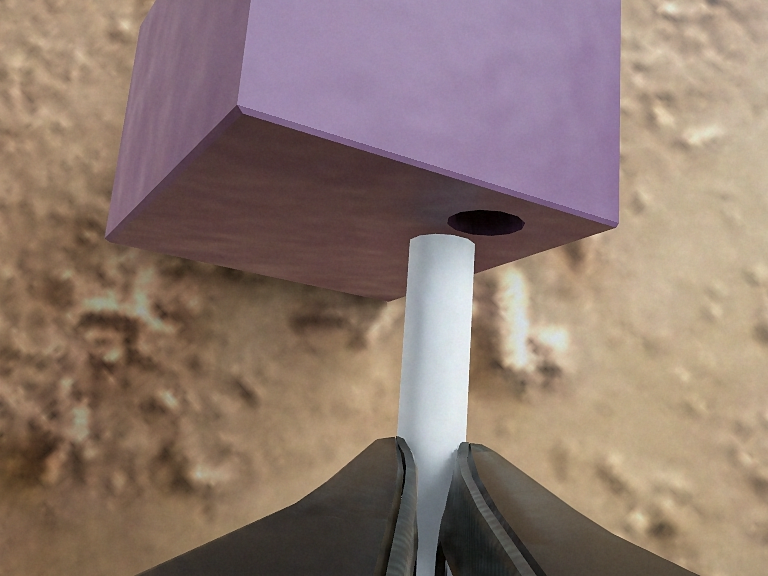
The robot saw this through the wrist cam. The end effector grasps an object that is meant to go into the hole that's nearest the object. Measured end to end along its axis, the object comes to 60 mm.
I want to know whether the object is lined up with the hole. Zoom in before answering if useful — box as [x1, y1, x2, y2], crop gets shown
[370, 150, 740, 520]
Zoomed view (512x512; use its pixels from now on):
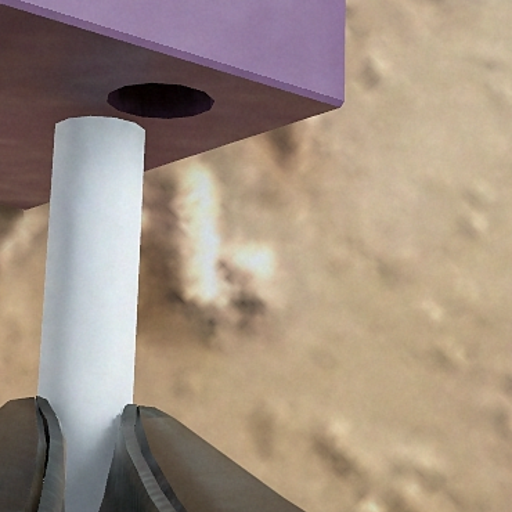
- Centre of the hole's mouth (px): x=160, y=101
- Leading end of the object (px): x=99, y=130
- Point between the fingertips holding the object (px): x=72, y=475
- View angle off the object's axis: 72°
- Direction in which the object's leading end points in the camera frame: [0.07, -0.97, 0.25]
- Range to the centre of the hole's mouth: 10.4 cm
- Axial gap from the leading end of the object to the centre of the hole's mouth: 2.8 mm
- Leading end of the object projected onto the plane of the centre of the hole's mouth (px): x=101, y=100
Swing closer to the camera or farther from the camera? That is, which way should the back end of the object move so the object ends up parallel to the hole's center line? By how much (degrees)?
0°
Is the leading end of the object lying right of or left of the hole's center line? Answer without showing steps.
Left
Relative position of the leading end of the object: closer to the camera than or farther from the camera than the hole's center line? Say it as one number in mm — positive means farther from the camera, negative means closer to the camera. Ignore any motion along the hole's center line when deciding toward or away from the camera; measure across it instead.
+0.4
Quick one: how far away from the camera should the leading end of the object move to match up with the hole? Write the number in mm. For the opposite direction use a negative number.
-0.4
